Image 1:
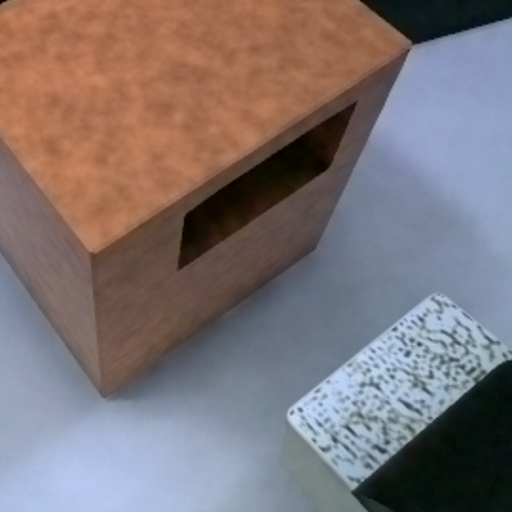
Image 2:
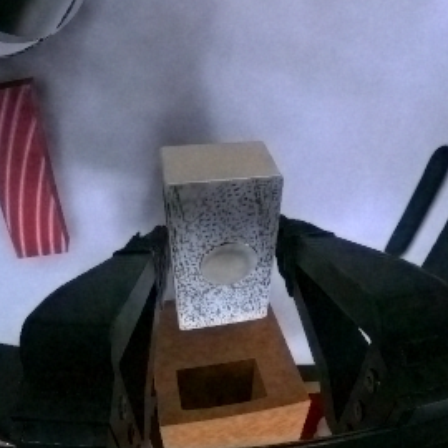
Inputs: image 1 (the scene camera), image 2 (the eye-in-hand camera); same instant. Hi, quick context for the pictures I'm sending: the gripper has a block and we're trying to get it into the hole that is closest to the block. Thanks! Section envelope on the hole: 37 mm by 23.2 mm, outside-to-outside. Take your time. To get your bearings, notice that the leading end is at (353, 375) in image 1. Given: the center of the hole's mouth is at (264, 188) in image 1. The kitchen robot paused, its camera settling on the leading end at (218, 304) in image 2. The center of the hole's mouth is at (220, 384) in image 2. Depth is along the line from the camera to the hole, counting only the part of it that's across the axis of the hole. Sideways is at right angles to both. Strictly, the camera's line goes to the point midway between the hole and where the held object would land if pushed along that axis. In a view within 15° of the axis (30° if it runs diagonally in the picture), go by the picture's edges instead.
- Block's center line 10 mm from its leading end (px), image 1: (400, 420)
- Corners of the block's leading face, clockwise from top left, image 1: (281, 412), (437, 287), (413, 344), (273, 459)
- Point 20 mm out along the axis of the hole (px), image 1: (349, 275)
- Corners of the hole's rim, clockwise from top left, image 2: (175, 369), (254, 357), (268, 397), (182, 411)
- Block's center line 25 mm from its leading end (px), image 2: (218, 264)
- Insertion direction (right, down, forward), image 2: [0.04, 0.87, 0.49]
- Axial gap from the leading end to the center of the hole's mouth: 30.6 mm
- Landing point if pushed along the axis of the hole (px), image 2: (219, 350)
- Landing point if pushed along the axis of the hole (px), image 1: (237, 246)
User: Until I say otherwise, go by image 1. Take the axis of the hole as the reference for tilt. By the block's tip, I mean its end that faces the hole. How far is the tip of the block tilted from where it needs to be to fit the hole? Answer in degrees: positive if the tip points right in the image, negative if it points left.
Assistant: -5°
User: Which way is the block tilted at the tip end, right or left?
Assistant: Left
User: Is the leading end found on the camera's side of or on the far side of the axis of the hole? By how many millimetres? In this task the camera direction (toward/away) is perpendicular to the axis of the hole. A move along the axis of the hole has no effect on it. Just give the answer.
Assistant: 16.6 mm to the far side
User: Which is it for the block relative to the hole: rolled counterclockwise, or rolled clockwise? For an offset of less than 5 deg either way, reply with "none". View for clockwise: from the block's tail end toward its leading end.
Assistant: none
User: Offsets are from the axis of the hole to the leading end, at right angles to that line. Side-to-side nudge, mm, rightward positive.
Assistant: 10.9 mm
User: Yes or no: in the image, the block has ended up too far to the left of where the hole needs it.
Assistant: Yes
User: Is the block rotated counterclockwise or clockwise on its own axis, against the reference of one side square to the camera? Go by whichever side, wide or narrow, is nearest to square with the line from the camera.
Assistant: Clockwise
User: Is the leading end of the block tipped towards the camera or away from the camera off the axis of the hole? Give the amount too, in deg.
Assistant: 8 deg away
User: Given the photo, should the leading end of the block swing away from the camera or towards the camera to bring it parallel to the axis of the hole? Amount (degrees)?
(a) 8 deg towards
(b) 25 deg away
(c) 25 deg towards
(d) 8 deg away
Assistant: a
